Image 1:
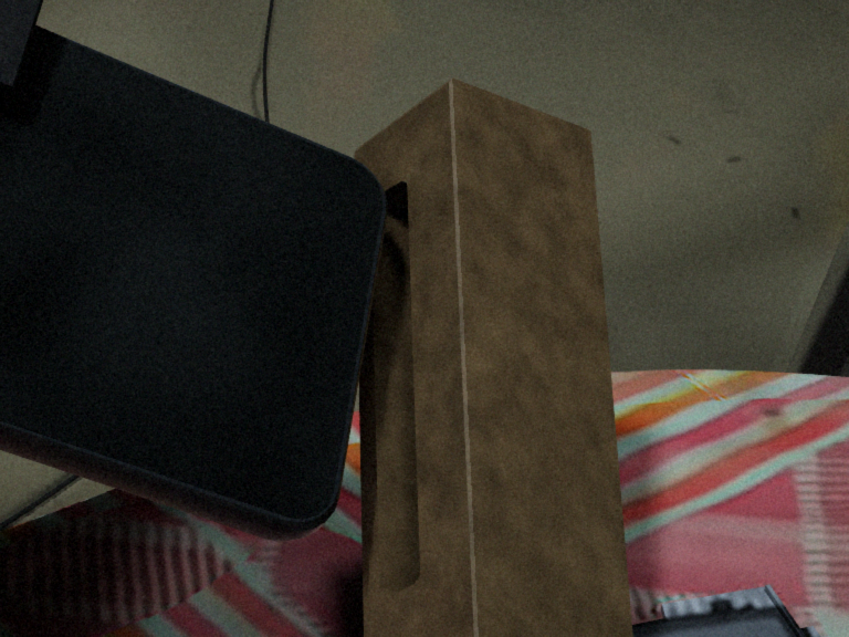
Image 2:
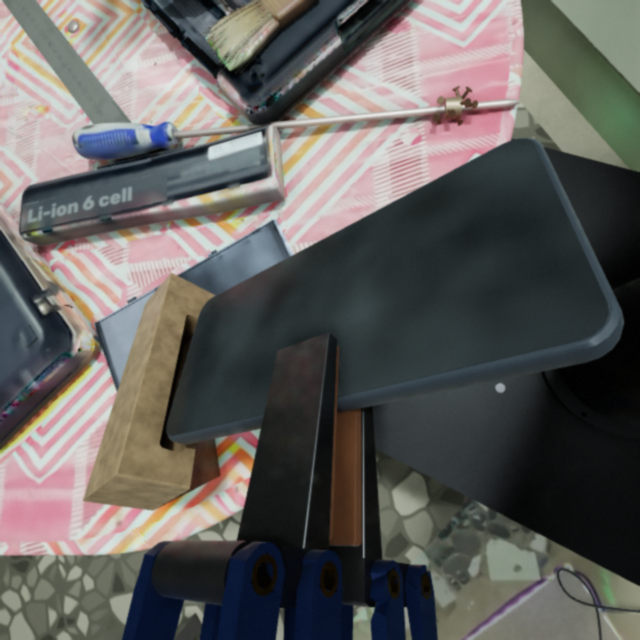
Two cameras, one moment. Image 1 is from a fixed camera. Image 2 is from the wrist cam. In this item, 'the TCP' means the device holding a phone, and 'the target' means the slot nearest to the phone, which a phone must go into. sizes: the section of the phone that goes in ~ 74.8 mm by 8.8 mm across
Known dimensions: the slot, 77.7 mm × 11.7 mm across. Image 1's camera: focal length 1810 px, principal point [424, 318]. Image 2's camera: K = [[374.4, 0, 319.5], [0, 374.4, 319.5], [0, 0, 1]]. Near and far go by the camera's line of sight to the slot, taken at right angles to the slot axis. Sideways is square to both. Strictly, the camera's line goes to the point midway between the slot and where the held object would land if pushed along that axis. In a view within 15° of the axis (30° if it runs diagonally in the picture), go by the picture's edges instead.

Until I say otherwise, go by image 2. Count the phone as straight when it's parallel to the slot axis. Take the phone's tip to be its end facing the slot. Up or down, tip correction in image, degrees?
Down 13.3°
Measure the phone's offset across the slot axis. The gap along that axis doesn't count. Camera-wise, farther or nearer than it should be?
Nearer
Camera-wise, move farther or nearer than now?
Farther
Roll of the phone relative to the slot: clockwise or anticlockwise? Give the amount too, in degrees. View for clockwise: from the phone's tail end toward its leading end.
0.0°
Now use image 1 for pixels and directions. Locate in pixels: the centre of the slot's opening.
[393, 379]
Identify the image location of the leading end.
[358, 356]
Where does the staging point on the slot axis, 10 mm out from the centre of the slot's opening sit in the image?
[347, 368]
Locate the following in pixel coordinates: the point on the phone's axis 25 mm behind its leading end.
[228, 307]
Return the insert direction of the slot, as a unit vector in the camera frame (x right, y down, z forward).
[0.80, 0.23, 0.55]
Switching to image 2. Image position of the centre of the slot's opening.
[185, 374]
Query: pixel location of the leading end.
[190, 367]
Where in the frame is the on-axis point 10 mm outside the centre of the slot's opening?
[196, 365]
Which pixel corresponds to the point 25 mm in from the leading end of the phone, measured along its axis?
[224, 353]
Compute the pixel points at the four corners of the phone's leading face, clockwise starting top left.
[200, 307], [212, 315], [178, 438], [162, 433]
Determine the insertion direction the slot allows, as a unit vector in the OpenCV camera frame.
[-0.69, 0.53, 0.50]
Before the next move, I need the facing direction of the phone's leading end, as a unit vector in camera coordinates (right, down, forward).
[-0.79, 0.30, 0.53]
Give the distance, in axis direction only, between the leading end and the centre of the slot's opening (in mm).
9.2 mm
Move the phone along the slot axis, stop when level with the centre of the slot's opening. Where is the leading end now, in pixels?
[180, 375]
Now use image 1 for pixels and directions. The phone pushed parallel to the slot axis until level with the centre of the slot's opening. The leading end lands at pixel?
[401, 368]
